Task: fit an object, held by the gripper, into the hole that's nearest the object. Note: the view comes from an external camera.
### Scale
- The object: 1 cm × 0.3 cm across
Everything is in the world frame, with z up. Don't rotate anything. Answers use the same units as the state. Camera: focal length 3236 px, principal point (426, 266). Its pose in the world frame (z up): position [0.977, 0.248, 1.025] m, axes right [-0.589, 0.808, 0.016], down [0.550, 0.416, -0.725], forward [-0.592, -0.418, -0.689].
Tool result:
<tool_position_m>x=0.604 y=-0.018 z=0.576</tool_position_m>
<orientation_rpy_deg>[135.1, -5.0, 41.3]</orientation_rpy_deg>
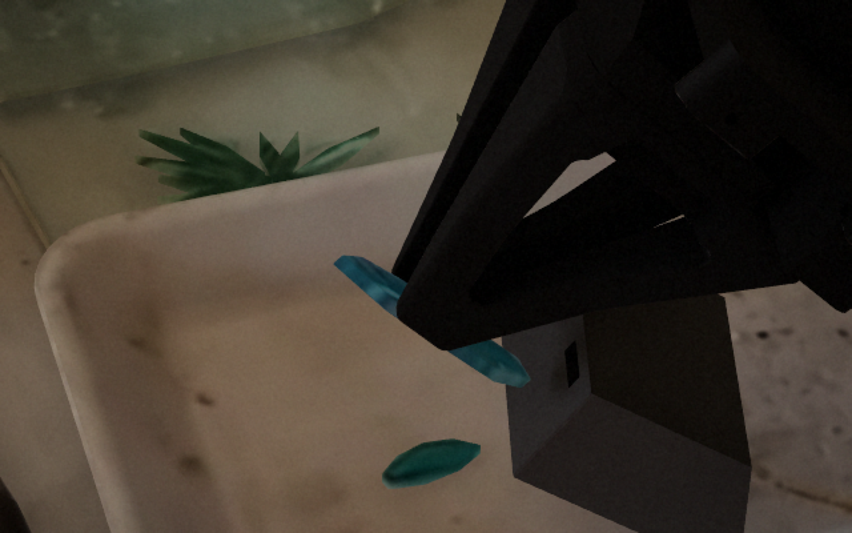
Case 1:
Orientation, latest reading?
[135.1, -5.0, 41.3]
